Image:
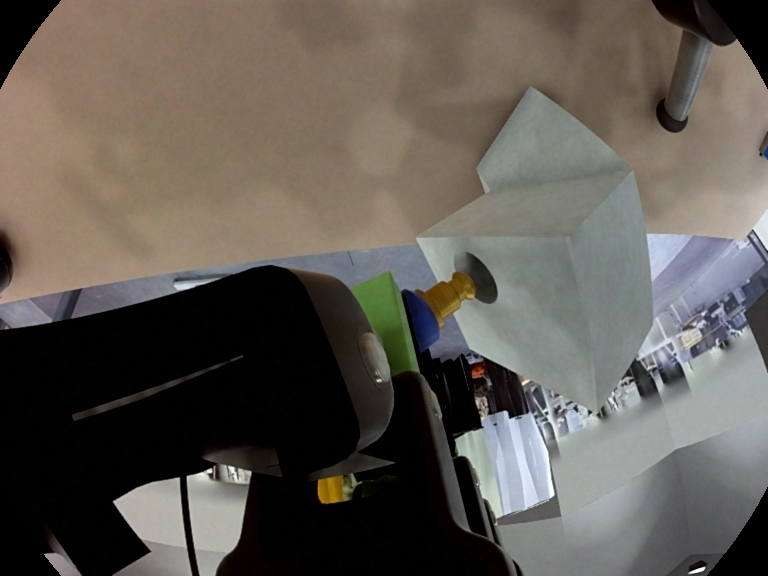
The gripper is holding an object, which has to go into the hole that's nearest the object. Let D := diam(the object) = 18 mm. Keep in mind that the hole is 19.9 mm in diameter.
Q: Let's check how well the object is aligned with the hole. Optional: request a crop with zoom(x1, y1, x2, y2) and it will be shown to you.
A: zoom(410, 240, 560, 390)
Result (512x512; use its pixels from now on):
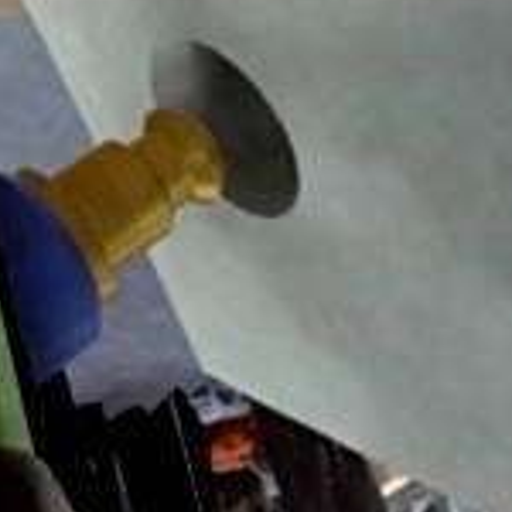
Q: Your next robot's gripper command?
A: Tilt the object's rear end 2° toward the bottom of the picture, pivoting on its leading end. Move the object 0.2 cm away from the viewer. Then guide it straight in.
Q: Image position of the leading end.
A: (197, 145)
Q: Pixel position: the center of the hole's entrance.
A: (221, 130)
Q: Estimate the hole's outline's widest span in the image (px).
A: 213
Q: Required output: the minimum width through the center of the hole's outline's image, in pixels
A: 100
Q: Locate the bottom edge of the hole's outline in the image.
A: (284, 215)
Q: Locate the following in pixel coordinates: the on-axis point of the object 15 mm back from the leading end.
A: (67, 235)
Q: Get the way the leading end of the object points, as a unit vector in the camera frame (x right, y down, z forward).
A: [0.83, -0.52, 0.21]
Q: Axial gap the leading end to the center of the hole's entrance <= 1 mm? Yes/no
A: No
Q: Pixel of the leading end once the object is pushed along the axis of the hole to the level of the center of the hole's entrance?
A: (228, 122)
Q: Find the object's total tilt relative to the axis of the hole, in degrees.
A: 2
